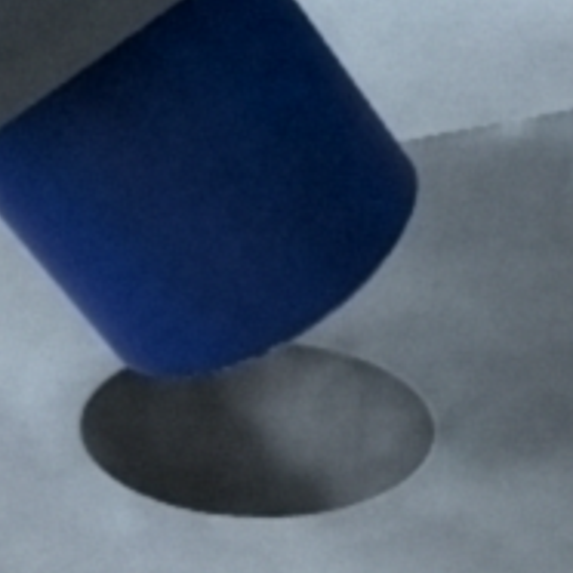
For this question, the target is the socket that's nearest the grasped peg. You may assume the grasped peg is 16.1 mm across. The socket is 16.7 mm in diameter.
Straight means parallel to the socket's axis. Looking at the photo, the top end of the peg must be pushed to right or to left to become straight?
right
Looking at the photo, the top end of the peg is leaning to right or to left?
left
